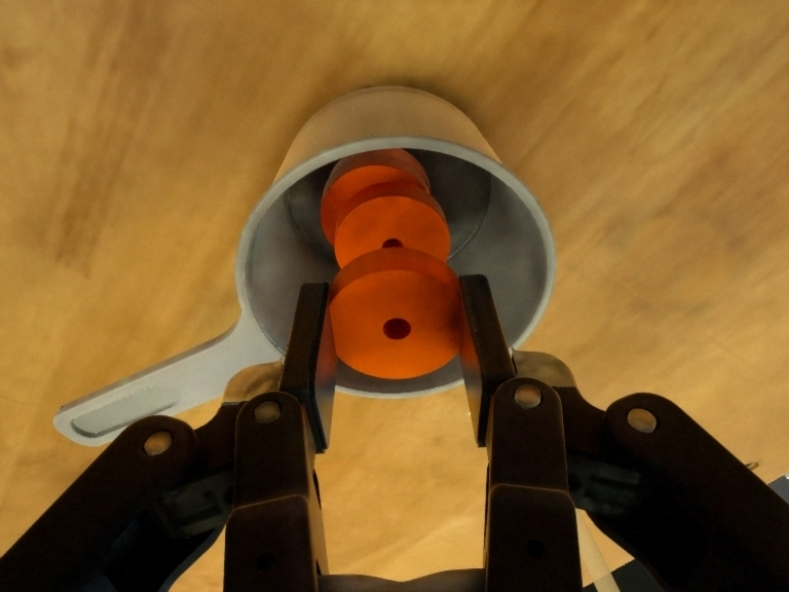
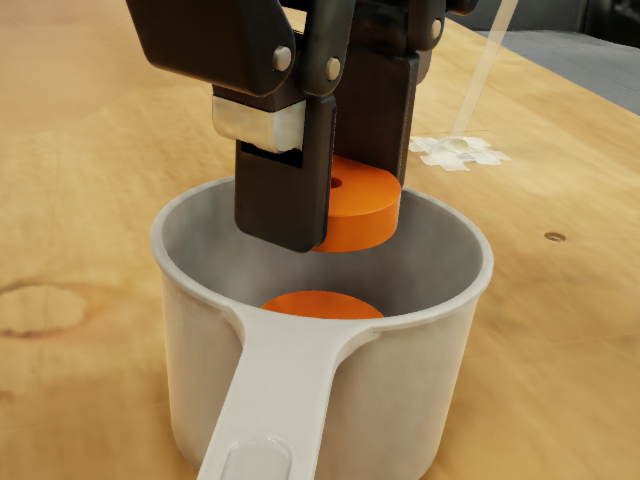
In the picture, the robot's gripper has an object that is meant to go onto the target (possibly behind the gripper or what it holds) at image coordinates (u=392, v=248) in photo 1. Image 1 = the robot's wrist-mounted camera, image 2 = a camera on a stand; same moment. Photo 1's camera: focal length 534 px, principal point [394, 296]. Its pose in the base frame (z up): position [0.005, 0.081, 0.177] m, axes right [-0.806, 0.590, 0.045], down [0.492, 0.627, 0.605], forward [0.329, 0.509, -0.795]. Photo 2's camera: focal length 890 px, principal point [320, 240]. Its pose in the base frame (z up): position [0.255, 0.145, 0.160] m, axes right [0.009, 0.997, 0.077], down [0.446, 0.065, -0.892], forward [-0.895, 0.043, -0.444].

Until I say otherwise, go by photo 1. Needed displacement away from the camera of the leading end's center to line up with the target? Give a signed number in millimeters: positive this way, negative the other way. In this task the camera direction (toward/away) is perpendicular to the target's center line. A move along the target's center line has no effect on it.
2.0
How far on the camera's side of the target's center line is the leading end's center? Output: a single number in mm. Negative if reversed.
2.0
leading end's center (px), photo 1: [396, 304]
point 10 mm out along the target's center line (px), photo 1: [394, 266]
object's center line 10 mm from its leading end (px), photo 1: [396, 329]
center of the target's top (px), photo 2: [322, 324]
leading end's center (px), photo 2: [325, 218]
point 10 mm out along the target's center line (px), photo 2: [325, 291]
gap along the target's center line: 30.8 mm
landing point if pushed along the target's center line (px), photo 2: [315, 322]
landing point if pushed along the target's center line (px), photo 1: [391, 243]
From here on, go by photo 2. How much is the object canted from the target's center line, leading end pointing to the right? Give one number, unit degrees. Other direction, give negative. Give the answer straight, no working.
1
